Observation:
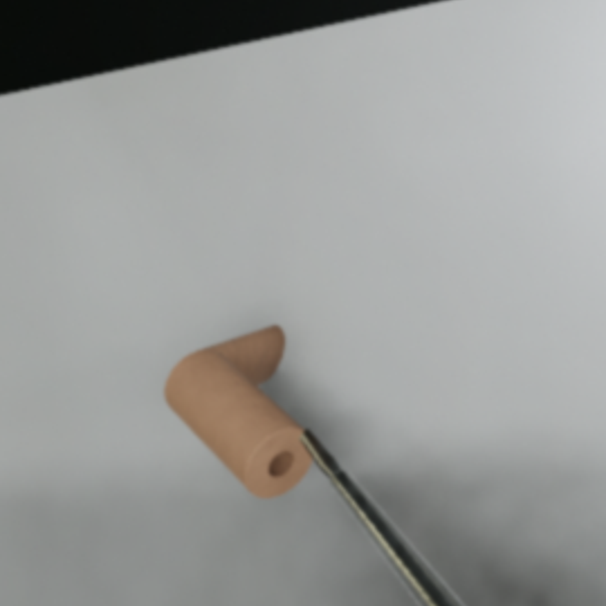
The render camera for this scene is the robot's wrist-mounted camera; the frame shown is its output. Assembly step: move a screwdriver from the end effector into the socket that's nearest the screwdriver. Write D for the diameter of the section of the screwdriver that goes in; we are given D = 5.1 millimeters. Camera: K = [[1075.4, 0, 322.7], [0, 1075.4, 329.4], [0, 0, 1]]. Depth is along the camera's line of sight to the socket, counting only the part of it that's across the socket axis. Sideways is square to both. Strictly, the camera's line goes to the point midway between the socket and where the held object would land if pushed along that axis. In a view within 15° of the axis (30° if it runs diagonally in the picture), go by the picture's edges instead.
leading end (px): (303, 433)
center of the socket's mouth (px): (281, 464)
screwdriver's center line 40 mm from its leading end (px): (418, 576)
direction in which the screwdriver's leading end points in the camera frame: [-0.52, -0.56, 0.65]
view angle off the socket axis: 50°
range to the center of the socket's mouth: 22.0 cm
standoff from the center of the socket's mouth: 2 mm
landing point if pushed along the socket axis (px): (296, 427)
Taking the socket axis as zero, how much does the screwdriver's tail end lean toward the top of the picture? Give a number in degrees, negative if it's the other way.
-7
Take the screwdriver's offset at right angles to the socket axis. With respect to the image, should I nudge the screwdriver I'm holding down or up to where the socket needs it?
down
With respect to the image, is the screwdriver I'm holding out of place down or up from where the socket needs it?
up
